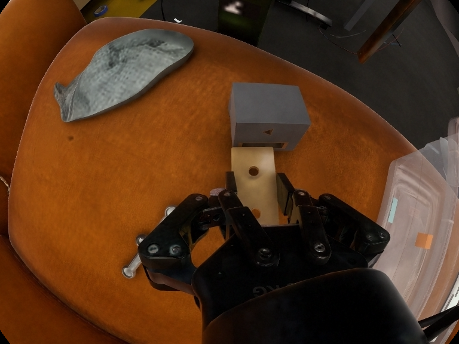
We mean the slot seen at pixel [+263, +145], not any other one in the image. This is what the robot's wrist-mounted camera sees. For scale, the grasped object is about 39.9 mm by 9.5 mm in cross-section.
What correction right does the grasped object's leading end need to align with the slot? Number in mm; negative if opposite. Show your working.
Leading end at (252, 149), slot at (263, 145)
Gap along the axis ≈ 1.6 mm
Pushed straight in, it lands at (251, 147)
Its miss has a component of 11.4 px left
Scale that way ≈ 1.03 px/mm
Offset = 11.4 / 1.03 = 11.1 mm
=> +11.1
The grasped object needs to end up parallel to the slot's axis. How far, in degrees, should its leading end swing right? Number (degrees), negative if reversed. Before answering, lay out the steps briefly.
Leading end at (252, 149)
50 mm back along its center line: (254, 200)
If it were straight, that would be at (257, 199)
The difference has a component of 3.1 px left
At about 1.14 px/mm, that's 3.1 / 1.14 = 2.7 mm
Its rear end leans asin(2.7 / 50) = 3° that way, so its leading end points right
=> -3
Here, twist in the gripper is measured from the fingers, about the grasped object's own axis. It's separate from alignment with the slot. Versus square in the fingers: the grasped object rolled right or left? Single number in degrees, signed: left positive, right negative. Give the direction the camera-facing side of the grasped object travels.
+6
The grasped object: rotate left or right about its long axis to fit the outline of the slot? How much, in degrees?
right, 5°
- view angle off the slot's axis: 62°
